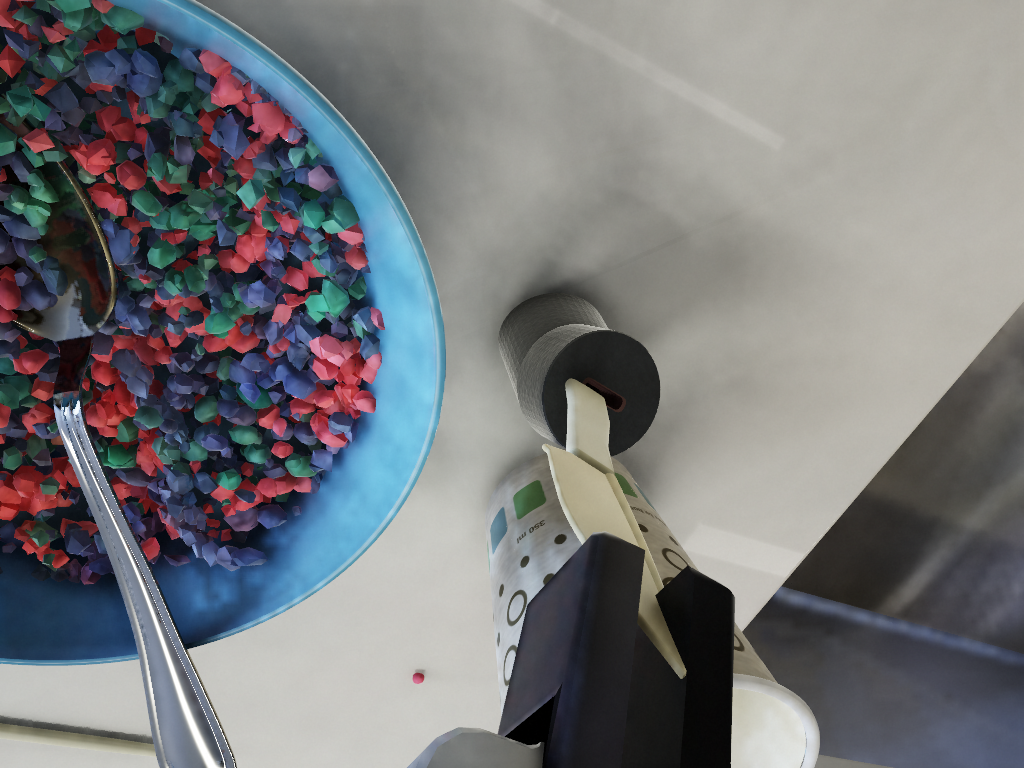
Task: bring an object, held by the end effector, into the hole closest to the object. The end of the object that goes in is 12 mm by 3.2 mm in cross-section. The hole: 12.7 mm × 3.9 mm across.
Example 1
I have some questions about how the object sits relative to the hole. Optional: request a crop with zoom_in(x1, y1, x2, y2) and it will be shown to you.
zoom_in(500, 280, 690, 470)
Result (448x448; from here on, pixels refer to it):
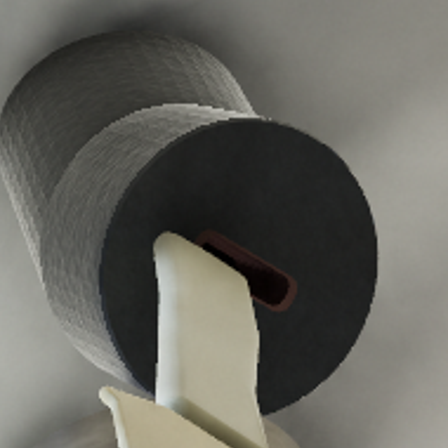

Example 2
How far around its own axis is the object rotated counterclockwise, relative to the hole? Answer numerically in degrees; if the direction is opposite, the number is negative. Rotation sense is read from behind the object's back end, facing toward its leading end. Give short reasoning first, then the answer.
Across its leading end, its midline runs from (192, 273) to (207, 250)
Matched to the hole, that would run from (192, 273) to (206, 250)
So it's rolled about 1° clockwise
Answer: -1

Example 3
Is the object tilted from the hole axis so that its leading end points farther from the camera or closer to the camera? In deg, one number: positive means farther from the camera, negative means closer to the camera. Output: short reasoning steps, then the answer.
Leading end at (199, 261)
50 mm back along its center line: (228, 366)
If it were straight, that would be at (421, 343)
The difference has a component of 154.4 px closer to the camera
At about 9.46 px/mm, that's 154.4 / 9.46 = 16.3 mm
Its back end leans asin(16.3 / 50) = 19° that way, so its leading end points farther from the camera
Answer: 19

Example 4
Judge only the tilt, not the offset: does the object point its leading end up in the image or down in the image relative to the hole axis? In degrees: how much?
9 degrees up

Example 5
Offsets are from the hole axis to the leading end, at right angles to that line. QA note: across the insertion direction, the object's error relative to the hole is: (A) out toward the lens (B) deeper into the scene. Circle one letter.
A

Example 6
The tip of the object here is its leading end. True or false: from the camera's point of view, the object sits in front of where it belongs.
True

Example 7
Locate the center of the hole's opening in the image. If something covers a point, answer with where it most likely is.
(244, 271)

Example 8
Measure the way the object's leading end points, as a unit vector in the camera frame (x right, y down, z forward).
[0.03, -0.18, 0.98]

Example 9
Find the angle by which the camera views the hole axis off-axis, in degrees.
27

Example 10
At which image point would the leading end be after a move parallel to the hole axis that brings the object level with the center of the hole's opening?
(193, 259)
